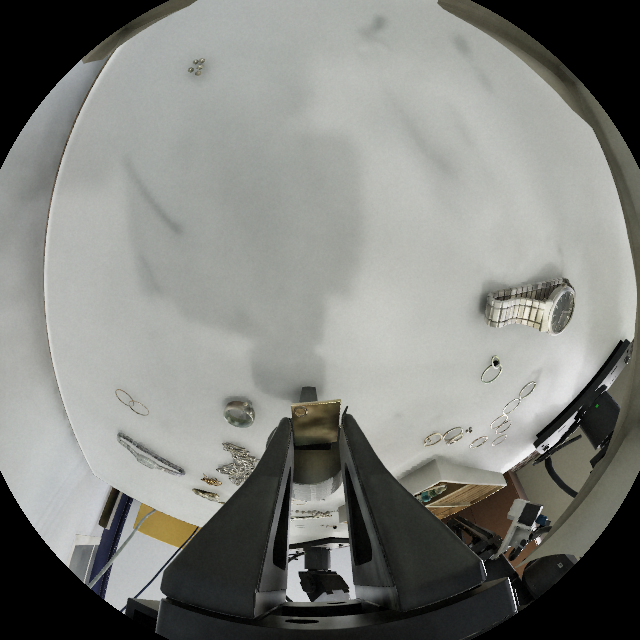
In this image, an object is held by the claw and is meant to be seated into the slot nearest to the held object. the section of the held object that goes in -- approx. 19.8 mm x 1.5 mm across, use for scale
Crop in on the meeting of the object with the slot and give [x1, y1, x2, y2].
[260, 370, 380, 490]
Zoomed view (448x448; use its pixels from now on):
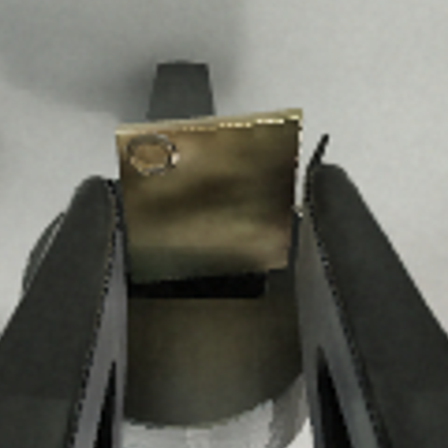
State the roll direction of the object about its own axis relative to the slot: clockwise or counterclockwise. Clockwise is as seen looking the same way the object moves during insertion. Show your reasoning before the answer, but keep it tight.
Across its leading end, its midline runs from (135, 281) to (286, 263)
Matched to the slot, that would run from (135, 275) to (287, 270)
So it's rolled about 6° counterclockwise
So: Counterclockwise
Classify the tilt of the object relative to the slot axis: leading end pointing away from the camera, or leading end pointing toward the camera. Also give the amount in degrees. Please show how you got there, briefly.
Leading end at (210, 273)
20 mm back along its center line: (201, 179)
If it were straight, that would be at (211, 176)
The difference has a component of 2.1 px toward the camera
At about 7.25 px/mm, that's 2.1 / 7.25 = 0.3 mm
Its back end leans asin(0.3 / 20) = 1° that way, so its leading end points away from the camera
So: Away, 1 degree
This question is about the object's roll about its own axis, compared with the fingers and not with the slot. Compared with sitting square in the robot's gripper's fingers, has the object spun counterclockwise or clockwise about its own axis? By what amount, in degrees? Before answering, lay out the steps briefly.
Across its leading end, its midline runs from (135, 281) to (286, 263)
Square in the fingers, that would run from (135, 275) to (287, 270)
So it's rolled about 6° counterclockwise
So: Counterclockwise, 6 degrees
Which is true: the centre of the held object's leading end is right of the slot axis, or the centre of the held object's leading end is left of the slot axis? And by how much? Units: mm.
Right, 4.0 mm
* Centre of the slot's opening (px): (178, 286)
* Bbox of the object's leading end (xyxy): [134, 259, 287, 286]
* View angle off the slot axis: 31 degrees
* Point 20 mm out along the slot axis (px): (173, 192)
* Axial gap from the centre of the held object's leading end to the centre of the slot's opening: 1.6 mm
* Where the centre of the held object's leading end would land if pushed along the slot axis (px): (210, 280)
